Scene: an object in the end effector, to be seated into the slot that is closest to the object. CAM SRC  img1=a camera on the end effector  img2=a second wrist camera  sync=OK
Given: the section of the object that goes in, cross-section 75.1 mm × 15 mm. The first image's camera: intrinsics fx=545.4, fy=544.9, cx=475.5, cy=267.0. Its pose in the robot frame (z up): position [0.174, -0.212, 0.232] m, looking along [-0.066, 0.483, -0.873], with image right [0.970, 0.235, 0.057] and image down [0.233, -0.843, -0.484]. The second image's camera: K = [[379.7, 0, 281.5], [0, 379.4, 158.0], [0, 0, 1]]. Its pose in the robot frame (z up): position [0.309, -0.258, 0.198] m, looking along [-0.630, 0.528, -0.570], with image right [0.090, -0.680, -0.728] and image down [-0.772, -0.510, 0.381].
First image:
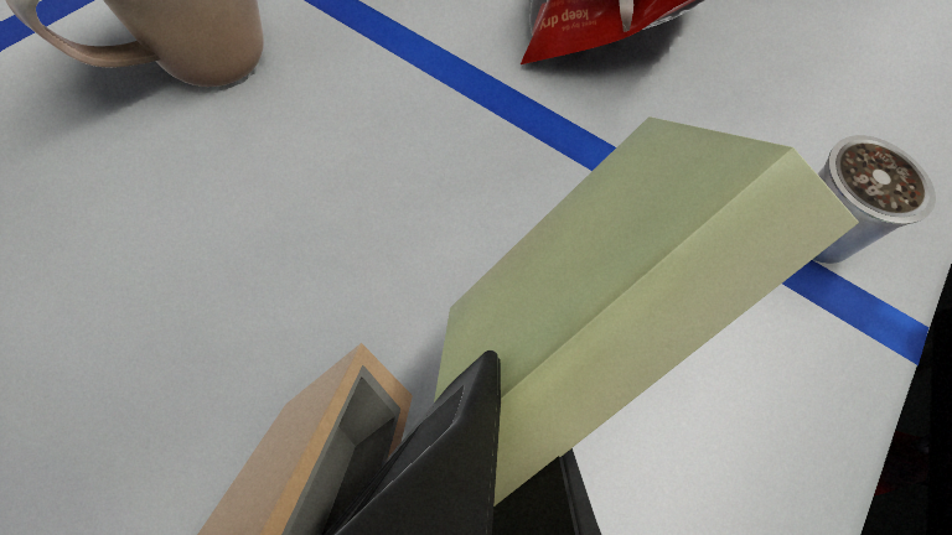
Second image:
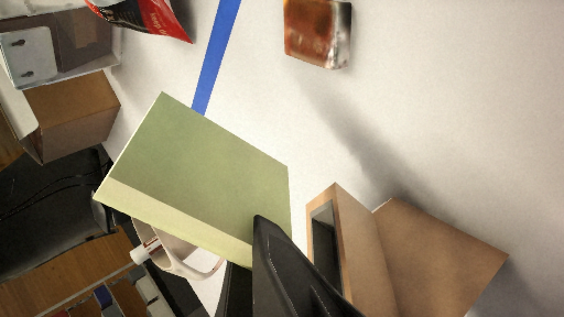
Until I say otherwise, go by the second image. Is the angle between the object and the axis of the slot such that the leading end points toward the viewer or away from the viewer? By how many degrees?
0°

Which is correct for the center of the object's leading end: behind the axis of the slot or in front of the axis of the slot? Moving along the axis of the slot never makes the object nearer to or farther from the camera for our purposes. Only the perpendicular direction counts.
behind

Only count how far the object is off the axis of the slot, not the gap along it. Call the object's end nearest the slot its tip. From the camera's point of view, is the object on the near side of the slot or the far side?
The far side.

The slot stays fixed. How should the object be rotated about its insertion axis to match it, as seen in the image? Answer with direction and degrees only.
clockwise 2 degrees

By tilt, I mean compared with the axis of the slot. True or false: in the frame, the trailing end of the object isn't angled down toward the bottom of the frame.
False

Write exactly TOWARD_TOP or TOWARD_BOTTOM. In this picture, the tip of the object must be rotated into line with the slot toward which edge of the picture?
TOWARD_BOTTOM

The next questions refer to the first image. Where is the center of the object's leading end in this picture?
(460, 387)

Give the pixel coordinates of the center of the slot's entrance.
(350, 471)

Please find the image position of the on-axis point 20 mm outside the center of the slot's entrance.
(411, 425)

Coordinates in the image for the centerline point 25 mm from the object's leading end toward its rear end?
(536, 322)

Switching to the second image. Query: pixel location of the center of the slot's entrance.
(325, 258)

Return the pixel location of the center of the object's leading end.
(281, 215)

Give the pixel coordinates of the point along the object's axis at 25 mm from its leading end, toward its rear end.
(240, 190)

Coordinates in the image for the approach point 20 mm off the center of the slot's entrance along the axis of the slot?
(297, 238)

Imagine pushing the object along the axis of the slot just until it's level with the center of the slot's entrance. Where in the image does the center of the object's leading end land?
(327, 249)

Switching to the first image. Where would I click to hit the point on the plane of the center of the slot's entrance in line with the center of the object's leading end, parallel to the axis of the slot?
(360, 463)

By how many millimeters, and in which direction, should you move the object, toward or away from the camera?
5.4 mm toward the camera

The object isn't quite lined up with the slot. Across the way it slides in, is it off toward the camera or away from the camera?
away
